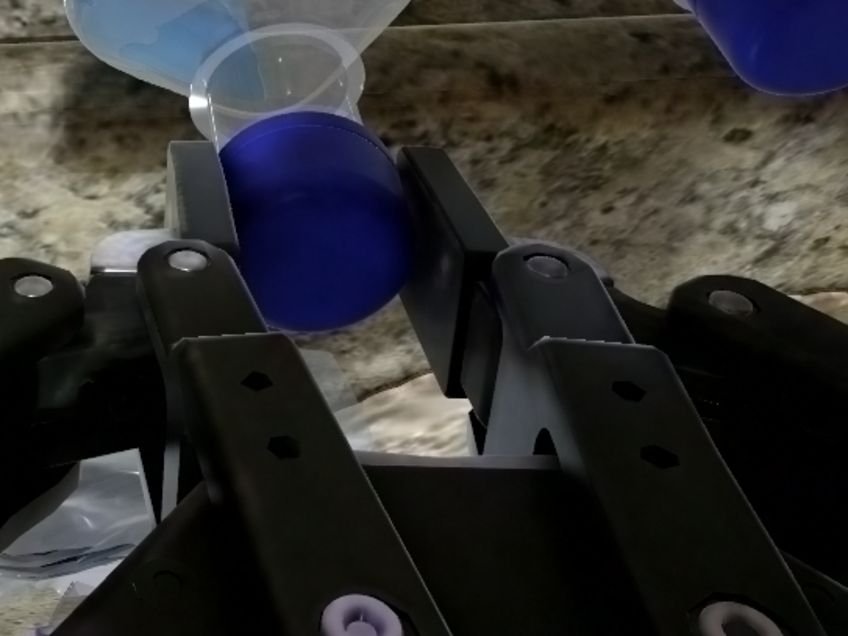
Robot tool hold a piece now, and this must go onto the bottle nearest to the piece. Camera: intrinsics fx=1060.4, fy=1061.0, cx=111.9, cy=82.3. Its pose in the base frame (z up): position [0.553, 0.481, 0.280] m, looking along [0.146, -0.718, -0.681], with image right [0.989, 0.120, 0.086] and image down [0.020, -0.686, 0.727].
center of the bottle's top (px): (291, 156)
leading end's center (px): (299, 191)
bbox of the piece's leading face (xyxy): [203, 110, 397, 264]
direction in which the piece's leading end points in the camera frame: [0.02, -0.50, 0.86]
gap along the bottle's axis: 7.2 mm
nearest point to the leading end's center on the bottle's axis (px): (300, 191)
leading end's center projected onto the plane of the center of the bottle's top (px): (290, 156)
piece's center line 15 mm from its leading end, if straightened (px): (320, 270)
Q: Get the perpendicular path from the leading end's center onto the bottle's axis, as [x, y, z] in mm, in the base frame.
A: [0.2, -0.1, 0.0]
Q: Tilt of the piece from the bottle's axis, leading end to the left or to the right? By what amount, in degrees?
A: right, 1.2 degrees
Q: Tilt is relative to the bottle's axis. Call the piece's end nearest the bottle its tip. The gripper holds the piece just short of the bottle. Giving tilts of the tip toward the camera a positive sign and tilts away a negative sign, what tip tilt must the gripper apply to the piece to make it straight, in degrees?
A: +17.8°
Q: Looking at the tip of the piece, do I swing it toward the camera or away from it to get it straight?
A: Toward
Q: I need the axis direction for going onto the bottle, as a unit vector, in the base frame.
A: [0.00, 0.00, -1.00]
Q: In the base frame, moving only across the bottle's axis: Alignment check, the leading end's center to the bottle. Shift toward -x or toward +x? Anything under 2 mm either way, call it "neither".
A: neither
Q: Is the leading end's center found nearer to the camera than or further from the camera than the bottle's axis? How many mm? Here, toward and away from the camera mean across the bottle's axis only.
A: nearer, 0.1 mm
